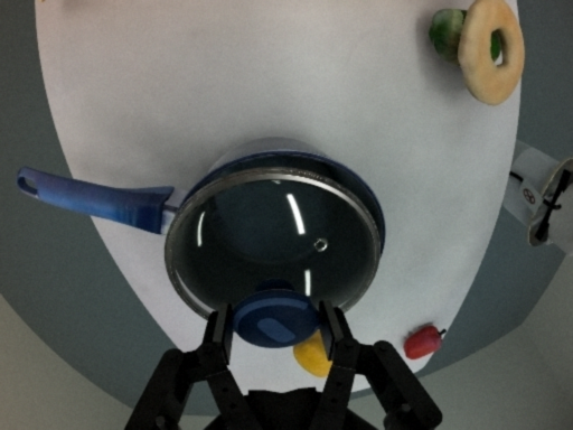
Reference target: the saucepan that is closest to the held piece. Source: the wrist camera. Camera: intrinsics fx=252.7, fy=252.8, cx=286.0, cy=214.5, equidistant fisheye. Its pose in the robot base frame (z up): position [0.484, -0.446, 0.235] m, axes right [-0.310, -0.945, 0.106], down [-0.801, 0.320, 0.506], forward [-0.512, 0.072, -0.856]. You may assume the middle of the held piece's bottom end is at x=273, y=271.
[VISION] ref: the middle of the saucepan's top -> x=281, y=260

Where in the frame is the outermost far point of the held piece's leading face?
x=281, y=331

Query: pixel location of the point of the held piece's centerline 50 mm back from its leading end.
x=276, y=323

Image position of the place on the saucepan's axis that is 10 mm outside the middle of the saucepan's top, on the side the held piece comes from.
x=282, y=269

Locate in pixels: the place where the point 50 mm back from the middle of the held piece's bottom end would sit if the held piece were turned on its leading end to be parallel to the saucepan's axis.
x=278, y=323

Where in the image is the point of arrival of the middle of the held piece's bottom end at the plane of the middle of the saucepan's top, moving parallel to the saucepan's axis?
x=272, y=269

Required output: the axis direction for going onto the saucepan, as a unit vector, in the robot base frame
[0.00, 0.00, -1.00]

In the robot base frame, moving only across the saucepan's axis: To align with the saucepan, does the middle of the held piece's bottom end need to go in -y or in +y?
-y

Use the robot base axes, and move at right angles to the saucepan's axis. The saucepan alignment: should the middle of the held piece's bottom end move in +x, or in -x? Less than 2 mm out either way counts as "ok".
+x

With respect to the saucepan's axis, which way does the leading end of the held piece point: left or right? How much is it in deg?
Right, 1.3 degrees

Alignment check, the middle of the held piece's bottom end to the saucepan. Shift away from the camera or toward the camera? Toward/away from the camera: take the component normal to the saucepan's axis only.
Toward

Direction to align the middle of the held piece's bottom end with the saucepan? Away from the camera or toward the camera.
Toward

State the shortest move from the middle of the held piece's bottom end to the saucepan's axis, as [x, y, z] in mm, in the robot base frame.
[6.3, -9.3, 0.0]
